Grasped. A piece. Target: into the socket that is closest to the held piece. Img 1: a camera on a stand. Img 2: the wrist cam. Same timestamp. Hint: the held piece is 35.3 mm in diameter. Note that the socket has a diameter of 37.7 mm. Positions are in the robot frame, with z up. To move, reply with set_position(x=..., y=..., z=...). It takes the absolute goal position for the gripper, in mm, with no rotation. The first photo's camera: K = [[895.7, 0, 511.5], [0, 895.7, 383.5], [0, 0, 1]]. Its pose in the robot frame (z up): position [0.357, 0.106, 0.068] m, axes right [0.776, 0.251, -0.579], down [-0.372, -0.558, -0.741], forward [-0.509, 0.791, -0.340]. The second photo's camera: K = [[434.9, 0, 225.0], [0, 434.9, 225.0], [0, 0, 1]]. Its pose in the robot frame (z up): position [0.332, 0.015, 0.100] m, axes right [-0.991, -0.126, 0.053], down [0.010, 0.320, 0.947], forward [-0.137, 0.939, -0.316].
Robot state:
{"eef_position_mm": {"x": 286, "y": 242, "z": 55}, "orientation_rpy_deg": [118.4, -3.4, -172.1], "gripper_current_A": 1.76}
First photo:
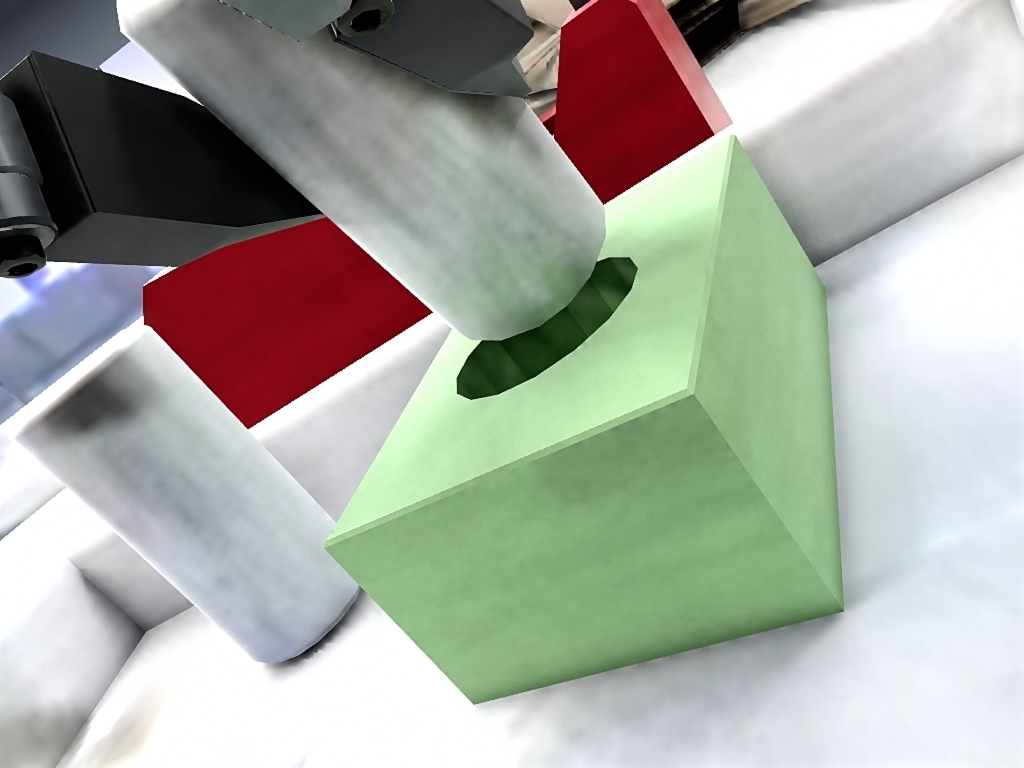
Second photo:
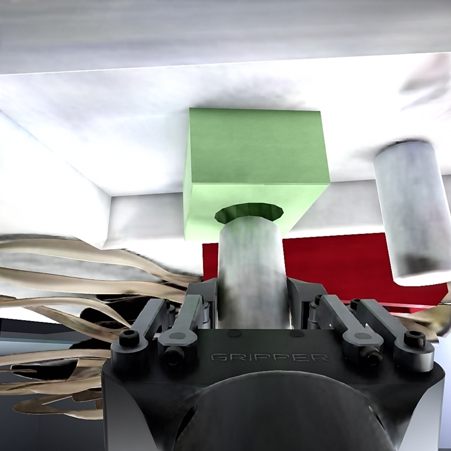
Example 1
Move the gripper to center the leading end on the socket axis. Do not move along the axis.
set_position(x=288, y=229, z=55)
